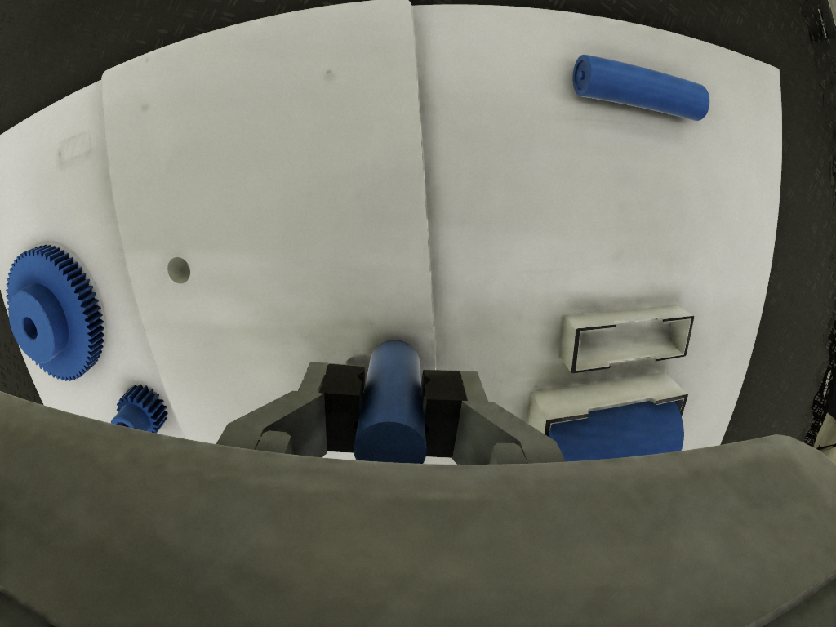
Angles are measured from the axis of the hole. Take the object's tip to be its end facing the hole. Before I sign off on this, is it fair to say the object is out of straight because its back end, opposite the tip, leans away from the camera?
No

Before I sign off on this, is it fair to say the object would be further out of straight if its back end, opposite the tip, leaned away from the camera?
No

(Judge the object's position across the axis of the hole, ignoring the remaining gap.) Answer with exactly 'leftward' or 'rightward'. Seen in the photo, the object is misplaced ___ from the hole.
rightward

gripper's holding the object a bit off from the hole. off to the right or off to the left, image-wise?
to the right

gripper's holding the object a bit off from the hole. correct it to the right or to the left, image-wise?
to the left

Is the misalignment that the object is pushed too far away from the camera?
No
